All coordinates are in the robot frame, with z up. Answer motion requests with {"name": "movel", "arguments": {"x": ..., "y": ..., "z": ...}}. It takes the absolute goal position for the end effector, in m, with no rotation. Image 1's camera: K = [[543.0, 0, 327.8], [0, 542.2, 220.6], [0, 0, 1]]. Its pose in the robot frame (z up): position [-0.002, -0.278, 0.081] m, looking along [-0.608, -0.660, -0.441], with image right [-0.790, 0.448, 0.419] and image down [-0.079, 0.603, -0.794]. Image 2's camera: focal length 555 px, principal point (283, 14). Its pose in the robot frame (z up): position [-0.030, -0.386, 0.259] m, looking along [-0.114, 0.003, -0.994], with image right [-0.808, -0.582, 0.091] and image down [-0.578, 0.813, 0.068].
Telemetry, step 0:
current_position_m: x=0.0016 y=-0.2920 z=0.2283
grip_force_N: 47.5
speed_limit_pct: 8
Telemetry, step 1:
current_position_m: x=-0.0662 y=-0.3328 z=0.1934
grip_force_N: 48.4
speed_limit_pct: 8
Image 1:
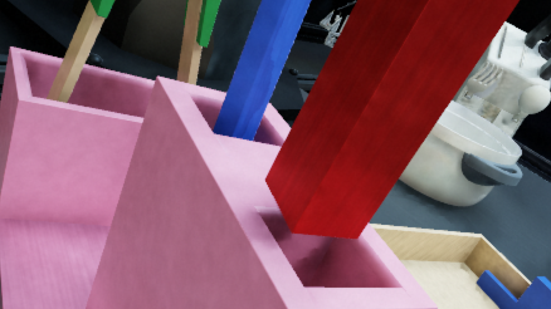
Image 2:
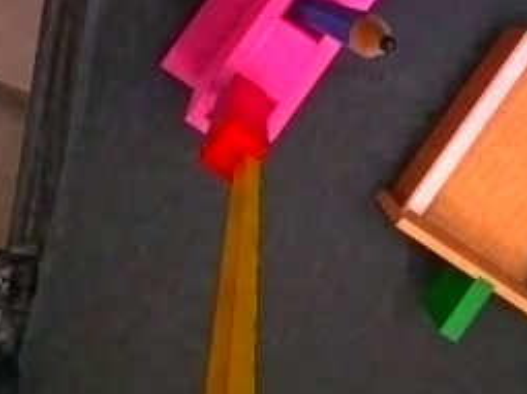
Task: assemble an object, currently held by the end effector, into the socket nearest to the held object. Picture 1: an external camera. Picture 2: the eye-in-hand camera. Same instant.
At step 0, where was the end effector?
x=0.0016 y=-0.2920 z=0.2283
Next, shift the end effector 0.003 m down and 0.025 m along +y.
{"name": "movel", "arguments": {"x": -0.0662, "y": -0.3078, "z": 0.1904}}
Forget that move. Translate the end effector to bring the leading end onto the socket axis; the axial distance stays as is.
{"name": "movel", "arguments": {"x": -0.0699, "y": -0.3277, "z": 0.1934}}
